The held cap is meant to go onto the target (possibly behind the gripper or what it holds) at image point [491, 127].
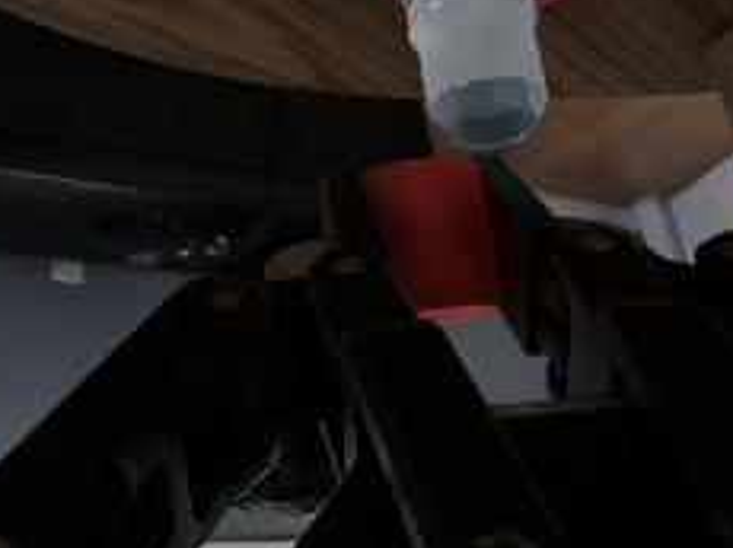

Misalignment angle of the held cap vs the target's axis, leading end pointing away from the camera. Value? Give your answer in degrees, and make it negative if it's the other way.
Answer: -9
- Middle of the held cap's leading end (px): (412, 179)
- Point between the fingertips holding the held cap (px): (410, 207)
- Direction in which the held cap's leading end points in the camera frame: [-0.09, -0.93, 0.35]

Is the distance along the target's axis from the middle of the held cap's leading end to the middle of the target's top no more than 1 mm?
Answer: No
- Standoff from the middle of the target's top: 10 mm
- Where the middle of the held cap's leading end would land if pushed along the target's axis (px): (406, 135)
